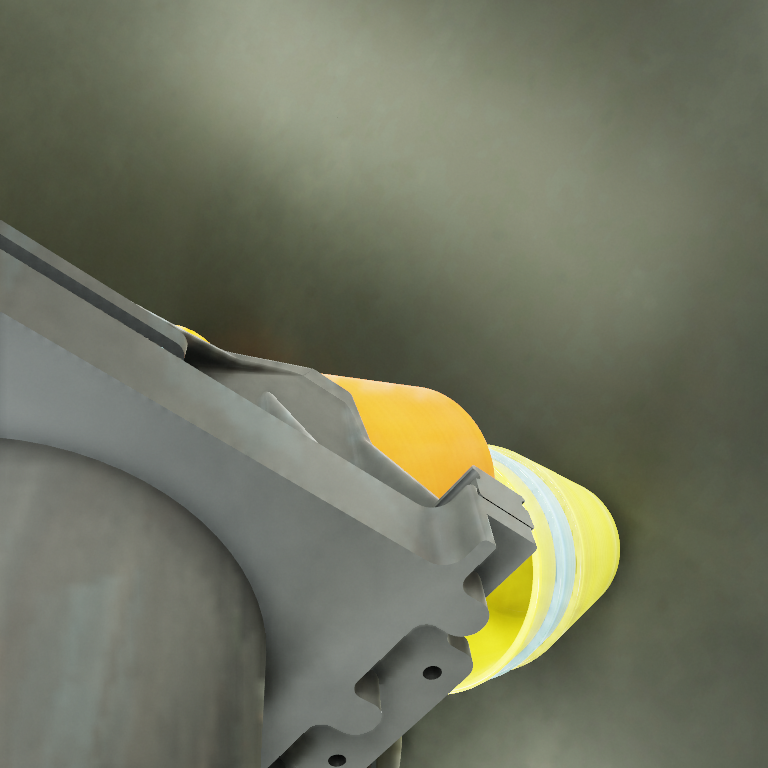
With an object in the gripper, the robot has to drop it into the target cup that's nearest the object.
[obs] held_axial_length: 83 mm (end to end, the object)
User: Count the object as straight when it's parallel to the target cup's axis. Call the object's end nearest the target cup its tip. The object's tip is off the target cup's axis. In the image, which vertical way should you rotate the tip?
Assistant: Down

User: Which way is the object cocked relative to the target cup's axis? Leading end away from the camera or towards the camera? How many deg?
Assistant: Towards, 5.5°

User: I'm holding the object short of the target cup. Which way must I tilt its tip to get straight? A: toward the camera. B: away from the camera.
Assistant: B

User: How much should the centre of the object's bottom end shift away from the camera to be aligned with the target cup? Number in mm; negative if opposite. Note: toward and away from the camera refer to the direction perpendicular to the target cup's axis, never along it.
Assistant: +4

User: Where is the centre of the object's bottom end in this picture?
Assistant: (418, 475)

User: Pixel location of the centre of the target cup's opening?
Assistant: (421, 565)

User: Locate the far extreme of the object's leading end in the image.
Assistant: (348, 480)

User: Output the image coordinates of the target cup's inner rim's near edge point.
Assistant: (533, 562)

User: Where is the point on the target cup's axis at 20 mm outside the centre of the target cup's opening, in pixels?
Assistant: (388, 569)

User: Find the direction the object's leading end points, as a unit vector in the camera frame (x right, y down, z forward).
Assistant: [0.58, -0.07, 0.81]

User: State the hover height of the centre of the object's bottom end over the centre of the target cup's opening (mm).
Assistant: 6 mm

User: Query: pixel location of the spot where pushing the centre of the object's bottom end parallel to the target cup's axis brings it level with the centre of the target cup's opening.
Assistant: (427, 475)
